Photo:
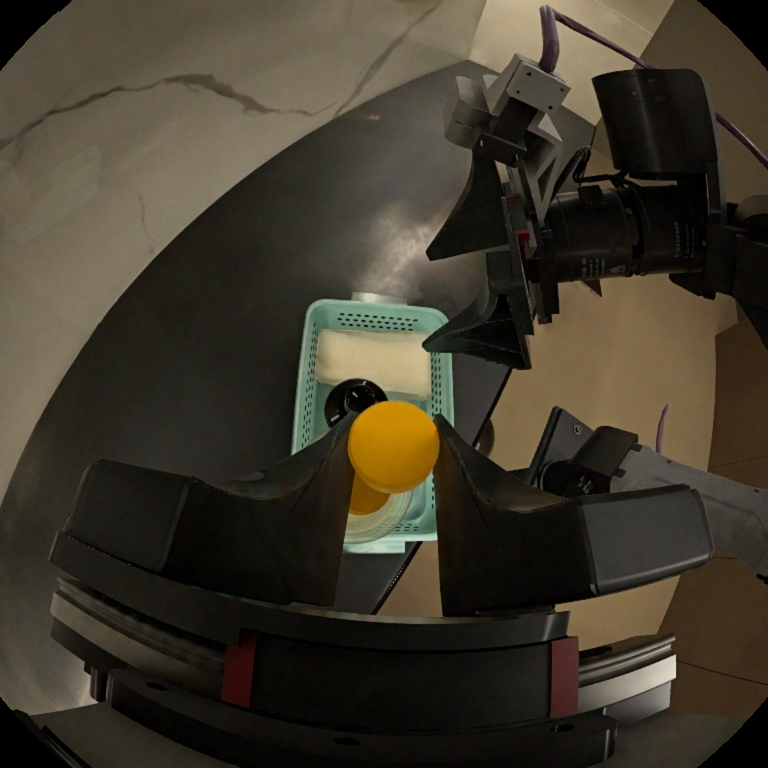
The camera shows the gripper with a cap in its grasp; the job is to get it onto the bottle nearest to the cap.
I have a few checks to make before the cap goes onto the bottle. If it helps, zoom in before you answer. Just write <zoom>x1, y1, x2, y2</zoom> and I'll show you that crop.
<zoom>310, 370, 500, 560</zoom>
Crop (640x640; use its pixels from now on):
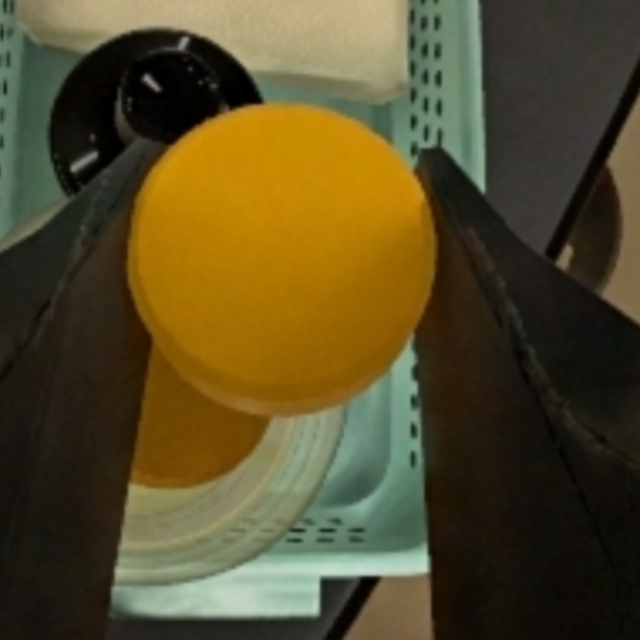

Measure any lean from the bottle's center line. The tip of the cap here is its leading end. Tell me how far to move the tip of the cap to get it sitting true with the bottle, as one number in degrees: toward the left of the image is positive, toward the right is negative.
10°

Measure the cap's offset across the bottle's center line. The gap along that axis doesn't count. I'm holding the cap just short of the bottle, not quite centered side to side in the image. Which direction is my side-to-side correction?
Leftward.

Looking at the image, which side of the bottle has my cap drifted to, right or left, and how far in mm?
Right, 11.1 mm

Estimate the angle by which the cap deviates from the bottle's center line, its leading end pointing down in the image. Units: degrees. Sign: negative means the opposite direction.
8

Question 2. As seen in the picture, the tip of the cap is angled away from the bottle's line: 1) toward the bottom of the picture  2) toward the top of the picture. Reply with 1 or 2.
1

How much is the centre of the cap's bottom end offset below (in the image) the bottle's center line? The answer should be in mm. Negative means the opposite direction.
-11.5

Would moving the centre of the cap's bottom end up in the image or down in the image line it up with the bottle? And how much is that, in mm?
down, 11.5 mm

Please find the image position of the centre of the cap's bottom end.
(282, 278)

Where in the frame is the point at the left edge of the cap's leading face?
(142, 281)

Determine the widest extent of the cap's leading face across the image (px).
281 px

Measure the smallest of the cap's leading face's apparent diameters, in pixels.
269 px

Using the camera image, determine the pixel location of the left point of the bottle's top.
(70, 377)

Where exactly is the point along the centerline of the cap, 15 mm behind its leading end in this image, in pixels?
(280, 243)

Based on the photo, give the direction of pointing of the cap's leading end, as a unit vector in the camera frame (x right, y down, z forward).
[0.04, 0.43, 0.90]

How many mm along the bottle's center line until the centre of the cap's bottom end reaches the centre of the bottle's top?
Unclear when looking along the axis: probably 11 to 27 mm. A side view would settle it.

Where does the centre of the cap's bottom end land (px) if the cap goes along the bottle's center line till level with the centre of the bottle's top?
(254, 296)
